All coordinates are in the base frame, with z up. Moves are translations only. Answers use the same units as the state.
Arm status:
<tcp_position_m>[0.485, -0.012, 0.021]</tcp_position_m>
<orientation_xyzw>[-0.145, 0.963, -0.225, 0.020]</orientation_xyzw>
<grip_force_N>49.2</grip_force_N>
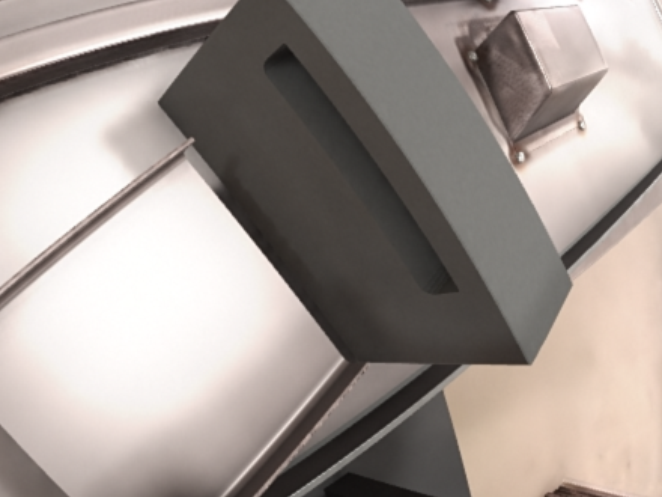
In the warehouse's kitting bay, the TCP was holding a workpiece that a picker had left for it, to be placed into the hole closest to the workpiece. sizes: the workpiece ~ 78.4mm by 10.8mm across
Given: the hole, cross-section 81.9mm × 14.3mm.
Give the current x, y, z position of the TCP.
[0.485, -0.012, 0.021]
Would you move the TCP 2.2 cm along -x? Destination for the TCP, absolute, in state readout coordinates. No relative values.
[0.463, -0.012, 0.021]
